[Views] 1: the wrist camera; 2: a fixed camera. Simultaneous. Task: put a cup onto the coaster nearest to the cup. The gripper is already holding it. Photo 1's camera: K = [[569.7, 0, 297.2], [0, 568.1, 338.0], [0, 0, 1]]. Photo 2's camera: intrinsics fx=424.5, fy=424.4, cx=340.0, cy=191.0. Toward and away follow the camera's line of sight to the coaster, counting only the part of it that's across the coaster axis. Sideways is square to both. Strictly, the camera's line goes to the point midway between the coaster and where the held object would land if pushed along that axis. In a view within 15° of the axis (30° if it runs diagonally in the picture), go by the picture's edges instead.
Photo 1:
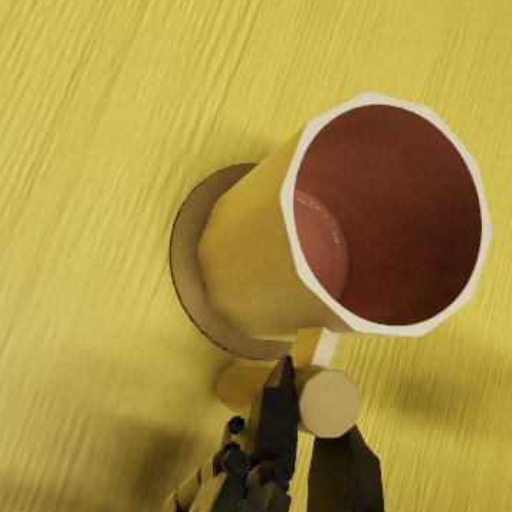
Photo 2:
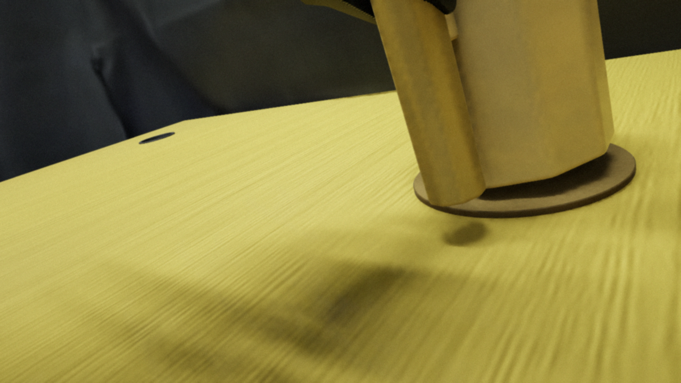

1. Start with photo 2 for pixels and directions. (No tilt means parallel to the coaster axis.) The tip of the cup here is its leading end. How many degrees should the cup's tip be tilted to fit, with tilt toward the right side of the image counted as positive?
-5°
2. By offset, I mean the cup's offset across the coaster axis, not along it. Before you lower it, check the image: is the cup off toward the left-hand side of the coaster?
No
